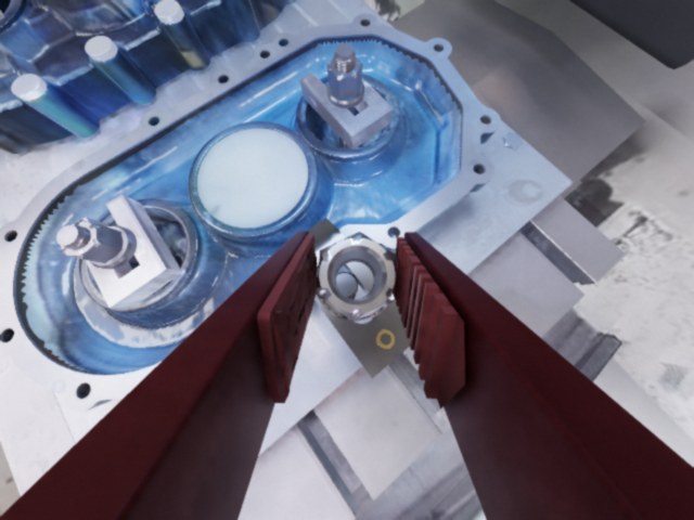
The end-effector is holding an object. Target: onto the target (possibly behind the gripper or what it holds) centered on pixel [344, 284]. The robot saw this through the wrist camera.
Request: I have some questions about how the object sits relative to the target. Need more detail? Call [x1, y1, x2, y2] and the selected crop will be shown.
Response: [290, 240, 410, 360]
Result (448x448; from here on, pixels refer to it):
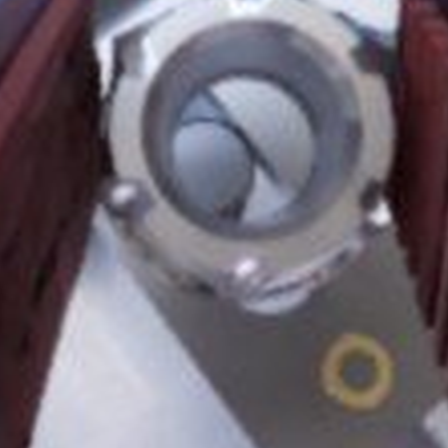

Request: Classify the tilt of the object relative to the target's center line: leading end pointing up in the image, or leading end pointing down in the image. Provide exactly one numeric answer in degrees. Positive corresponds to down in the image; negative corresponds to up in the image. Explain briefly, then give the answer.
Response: Leading end at x=243, y=149
20 mm back along its center line: x=249, y=133
If it were straight, that would be at x=247, y=118
The difference has a component of 14.9 px down in the image
At about 11.79 px/mm, that's 14.9 / 11.79 = 1.3 mm
Its top leans asin(1.3 / 20) = 4° that way, so its leading end points up in the image
Final answer: -4

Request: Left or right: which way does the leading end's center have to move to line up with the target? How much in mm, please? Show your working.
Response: Leading end at x=243, y=149, target at x=204, y=166
Gap along the axis ≈ 26.7 mm
Pushed straight on, it lands at x=239, y=174
Its miss has a component of 34.6 px right
Scale that way ≈ 7.09 px/mm
Offset = 34.6 / 7.09 = 4.9 mm
Final answer: left, 4.9 mm

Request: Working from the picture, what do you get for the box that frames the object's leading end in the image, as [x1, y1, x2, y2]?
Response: [96, 5, 389, 302]

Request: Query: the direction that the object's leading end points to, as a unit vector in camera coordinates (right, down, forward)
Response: [0.01, 0.16, 0.99]
